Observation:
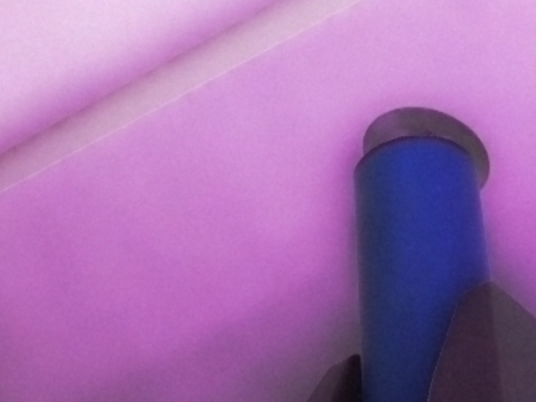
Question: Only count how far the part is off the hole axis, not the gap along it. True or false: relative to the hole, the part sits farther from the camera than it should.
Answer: False

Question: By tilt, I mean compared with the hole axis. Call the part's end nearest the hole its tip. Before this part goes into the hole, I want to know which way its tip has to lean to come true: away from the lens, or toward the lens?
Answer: Away from the lens

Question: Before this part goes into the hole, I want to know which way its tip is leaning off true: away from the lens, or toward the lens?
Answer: Toward the lens

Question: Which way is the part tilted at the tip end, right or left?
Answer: Left
